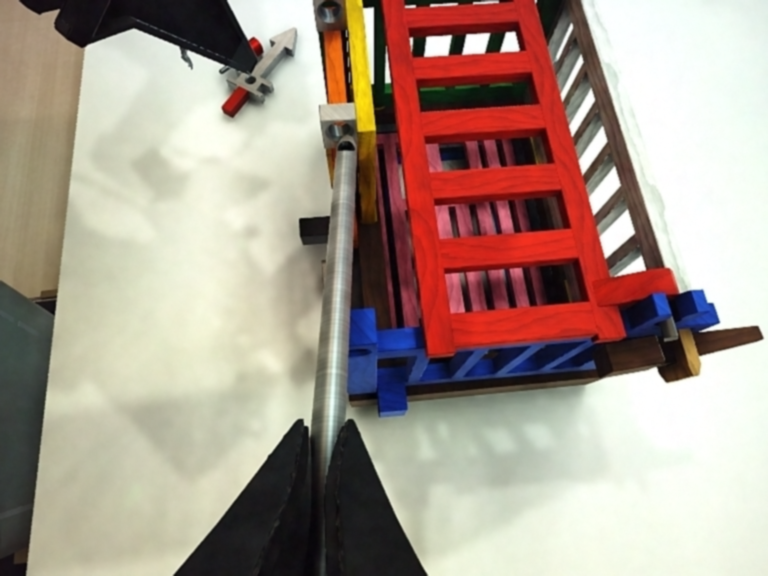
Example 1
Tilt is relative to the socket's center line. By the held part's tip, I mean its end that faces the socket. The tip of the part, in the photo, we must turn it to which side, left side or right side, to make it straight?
left
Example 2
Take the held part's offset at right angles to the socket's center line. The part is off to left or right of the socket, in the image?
Right
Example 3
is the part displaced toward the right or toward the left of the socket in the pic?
toward the right
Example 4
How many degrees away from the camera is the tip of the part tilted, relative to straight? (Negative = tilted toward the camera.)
20°
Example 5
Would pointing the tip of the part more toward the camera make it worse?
No
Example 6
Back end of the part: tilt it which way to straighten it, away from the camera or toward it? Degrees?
Away from the camera, 20°
